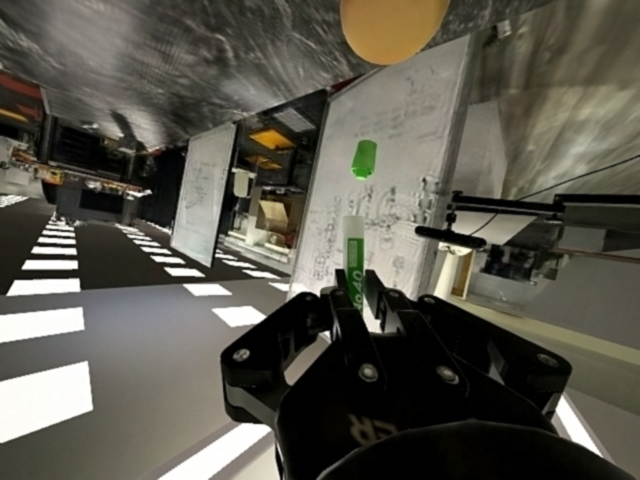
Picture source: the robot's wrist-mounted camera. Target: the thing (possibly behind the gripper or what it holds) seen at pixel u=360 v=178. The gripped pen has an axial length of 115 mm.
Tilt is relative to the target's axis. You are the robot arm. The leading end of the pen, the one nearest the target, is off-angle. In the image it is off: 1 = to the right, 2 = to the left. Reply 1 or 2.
2
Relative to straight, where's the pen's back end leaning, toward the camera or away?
It's leaning toward the camera.
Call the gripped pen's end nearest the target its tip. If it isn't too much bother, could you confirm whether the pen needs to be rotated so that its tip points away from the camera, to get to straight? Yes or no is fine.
No
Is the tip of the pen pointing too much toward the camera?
No
